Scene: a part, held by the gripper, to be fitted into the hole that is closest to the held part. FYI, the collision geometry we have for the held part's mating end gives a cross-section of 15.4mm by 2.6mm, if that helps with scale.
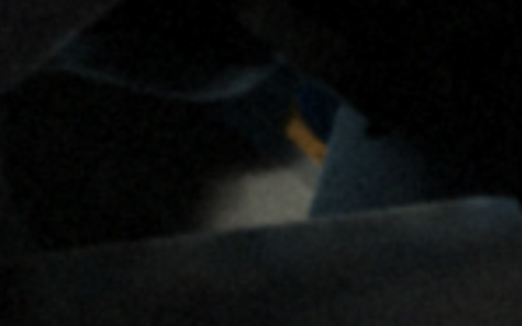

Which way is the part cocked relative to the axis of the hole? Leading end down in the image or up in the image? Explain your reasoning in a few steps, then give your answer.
Leading end at [334, 143]
10 mm back along its center line: [408, 94]
If it were straight, that would be at [406, 83]
The difference has a component of 10.5 px down in the image
At about 11.19 px/mm, that's 10.5 / 11.19 = 0.9 mm
Its tail end leans asin(0.9 / 10) = 5° that way, so its leading end points up in the image
Answer: up
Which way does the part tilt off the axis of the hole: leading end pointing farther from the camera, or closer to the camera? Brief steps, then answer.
If it were straight, the part would be seen about 54° from end-on
It's seen about 50° from end-on
Its tail end leans 54 - 50 = 4° closer to the camera, so its leading end points farther from the camera
Answer: farther
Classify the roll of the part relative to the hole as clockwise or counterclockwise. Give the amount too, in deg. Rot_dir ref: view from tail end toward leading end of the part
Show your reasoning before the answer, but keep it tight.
Across its leading end, its midline runs from [289, 109] to [379, 176]
Matched to the hole, that would run from [291, 104] to [377, 181]
So it's rolled about 7° counterclockwise
Answer: counterclockwise, 7 degrees
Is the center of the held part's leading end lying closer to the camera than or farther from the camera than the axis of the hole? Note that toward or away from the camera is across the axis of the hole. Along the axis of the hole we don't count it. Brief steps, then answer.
Leading end at [334, 143], hole at [362, 176]
Gap along the axis ≈ 1.7 mm
Pushed straight in, it lands at [323, 153]
Its miss has a component of 15.2 px closer to the camera
Scale that way ≈ 6.53 px/mm
Offset = 15.2 / 6.53 = 2.3 mm
Answer: closer
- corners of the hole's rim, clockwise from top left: [298, 105], [435, 217], [426, 247], [285, 134]
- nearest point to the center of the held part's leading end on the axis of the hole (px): [373, 167]
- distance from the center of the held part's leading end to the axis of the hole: 4.6 mm
